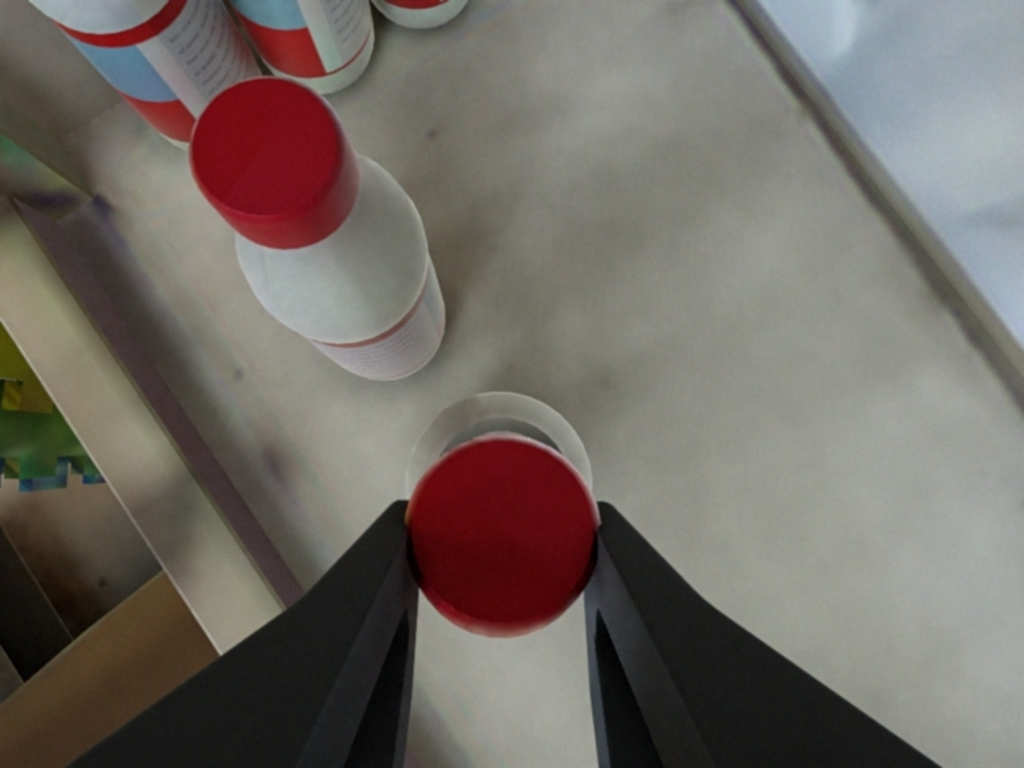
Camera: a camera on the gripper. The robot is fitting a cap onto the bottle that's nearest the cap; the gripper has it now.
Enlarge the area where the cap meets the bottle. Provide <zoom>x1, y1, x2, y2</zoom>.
<zoom>350, 340, 710, 700</zoom>
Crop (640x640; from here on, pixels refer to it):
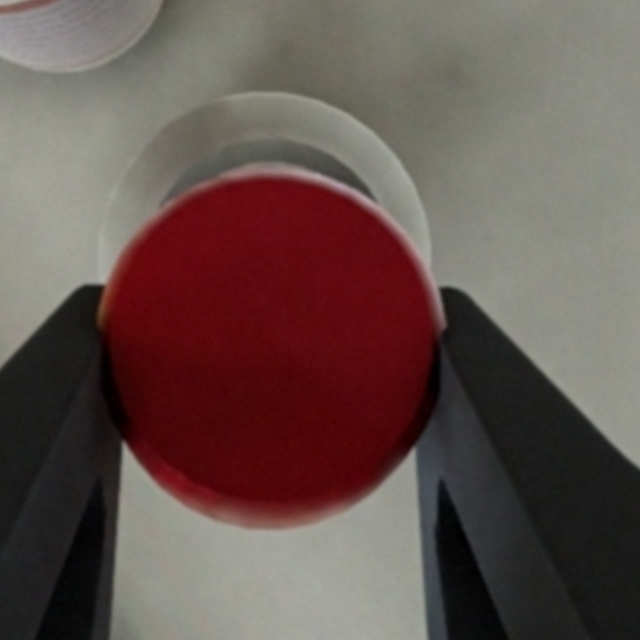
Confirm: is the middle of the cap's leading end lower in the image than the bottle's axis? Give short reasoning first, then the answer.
Leading end at [270, 362], bottle at [269, 262]
Gap along the axis ≈ 9.5 mm
Pushed straight on, it lands at [268, 353]
Its miss has a component of 90.7 px down in the image
Scale that way ≈ 11.92 px/mm
Offset = 90.7 / 11.92 = 7.6 mm
=> yes
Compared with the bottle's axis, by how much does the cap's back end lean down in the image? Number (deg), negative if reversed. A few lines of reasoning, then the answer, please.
Leading end at [270, 362]
10 mm back along its center line: [271, 344]
If it were straight, that would be at [271, 373]
The difference has a component of 28.9 px up in the image
At about 14.19 px/mm, that's 28.9 / 14.19 = 2.0 mm
Its back end leans asin(2.0 / 10) = 12° that way, so its leading end points down in the image
=> -12
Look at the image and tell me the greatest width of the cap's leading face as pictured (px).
326
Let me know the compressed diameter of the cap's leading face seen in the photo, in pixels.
320
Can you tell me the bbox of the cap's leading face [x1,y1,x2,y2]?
[109, 205, 430, 529]
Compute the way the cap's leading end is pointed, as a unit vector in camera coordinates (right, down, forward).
[-0.02, 0.31, 0.95]
